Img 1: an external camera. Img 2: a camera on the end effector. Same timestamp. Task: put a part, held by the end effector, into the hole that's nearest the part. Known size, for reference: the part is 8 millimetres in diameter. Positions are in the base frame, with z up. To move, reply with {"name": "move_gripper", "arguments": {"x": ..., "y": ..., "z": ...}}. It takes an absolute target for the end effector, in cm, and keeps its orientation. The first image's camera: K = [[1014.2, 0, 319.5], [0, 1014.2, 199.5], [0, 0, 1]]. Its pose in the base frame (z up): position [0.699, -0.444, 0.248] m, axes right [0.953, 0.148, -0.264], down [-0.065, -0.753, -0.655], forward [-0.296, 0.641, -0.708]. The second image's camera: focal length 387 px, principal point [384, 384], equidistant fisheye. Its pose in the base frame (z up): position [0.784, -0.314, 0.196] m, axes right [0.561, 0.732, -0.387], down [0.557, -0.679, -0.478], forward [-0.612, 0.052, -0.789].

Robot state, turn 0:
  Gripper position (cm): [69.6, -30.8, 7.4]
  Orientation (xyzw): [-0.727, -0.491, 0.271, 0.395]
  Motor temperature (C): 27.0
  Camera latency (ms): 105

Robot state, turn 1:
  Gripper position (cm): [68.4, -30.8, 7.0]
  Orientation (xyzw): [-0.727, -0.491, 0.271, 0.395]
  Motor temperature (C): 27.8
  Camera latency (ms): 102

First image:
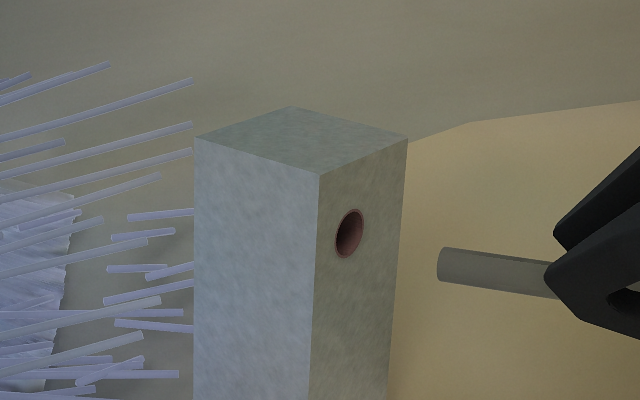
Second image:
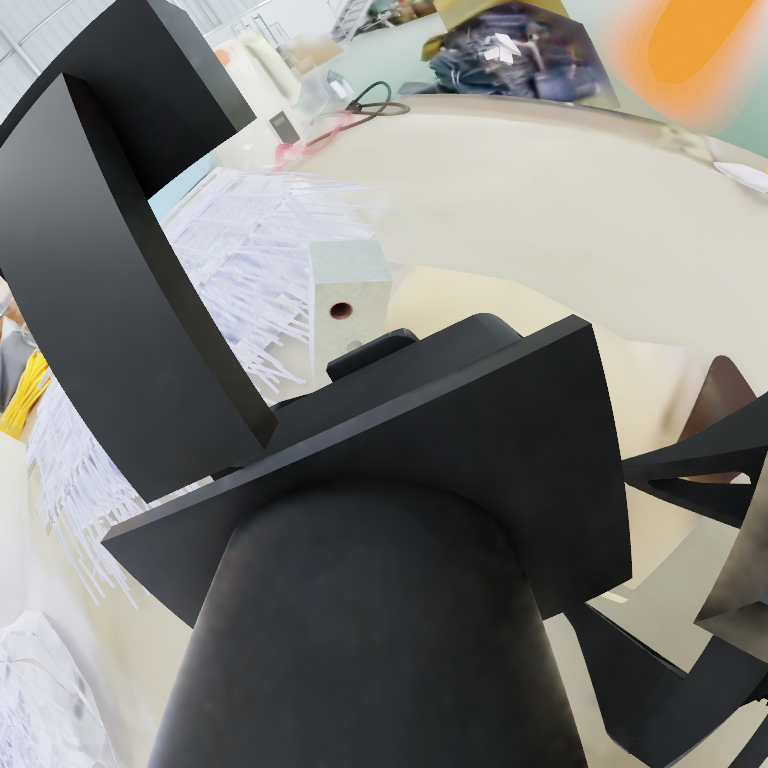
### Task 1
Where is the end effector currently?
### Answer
[68.4, -30.8, 7.0]

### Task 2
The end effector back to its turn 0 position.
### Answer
{"name": "move_gripper", "arguments": {"x": 69.6, "y": -30.8, "z": 7.4}}

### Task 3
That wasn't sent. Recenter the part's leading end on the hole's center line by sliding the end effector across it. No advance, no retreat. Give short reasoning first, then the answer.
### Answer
Now at [68.4, -30.8, 7.0]
Move by [-0.1, -0.2, 0.3]
x: 68.4 - 0.1 = 68.3
y: -30.8 - 0.2 = -31.0
z: 7.0 + 0.3 = 7.3
Final answer: {"name": "move_gripper", "arguments": {"x": 68.3, "y": -31.0, "z": 7.3}}

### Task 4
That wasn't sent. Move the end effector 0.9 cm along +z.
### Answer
{"name": "move_gripper", "arguments": {"x": 68.4, "y": -30.8, "z": 7.9}}
